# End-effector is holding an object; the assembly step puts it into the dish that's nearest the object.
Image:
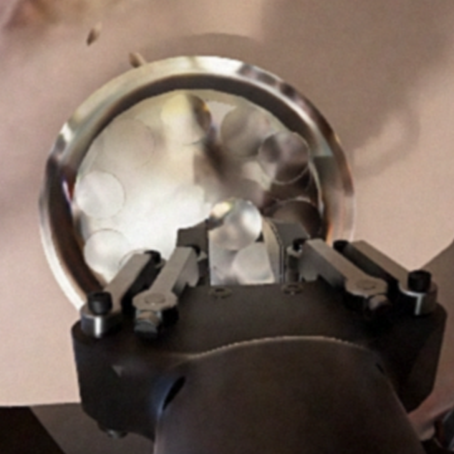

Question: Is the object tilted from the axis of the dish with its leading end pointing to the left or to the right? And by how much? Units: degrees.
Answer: Can't tell exactly from this view: probably between 18° left and 10° right. I'd look again from closer, or from another side.
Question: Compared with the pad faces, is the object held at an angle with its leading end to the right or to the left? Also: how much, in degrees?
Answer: Unclear from this view: probably between 58° left and 29° right. I'd look again from closer, or from another side.
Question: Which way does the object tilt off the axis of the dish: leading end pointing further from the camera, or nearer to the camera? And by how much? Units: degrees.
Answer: Can't tell exactly from this view: somewhere between 27° nearer and 2° further. A closer look or another angle would help.
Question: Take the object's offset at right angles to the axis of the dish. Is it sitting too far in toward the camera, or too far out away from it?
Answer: Too far out away from it
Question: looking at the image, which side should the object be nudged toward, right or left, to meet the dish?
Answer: left
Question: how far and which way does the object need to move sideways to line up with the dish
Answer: 16.3 mm left
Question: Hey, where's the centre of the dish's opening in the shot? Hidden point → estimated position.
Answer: (197, 220)
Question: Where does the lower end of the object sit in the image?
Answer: (234, 223)
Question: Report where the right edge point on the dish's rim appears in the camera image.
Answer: (344, 193)
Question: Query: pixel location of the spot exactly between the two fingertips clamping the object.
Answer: (234, 222)
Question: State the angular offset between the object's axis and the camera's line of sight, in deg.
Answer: 19°
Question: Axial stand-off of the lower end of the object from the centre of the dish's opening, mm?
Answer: Hard to tell when looking along the axis: probably 0 to 21 mm. A side view would settle it.
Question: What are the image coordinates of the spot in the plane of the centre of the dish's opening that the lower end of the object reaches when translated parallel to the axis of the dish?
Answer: (234, 223)
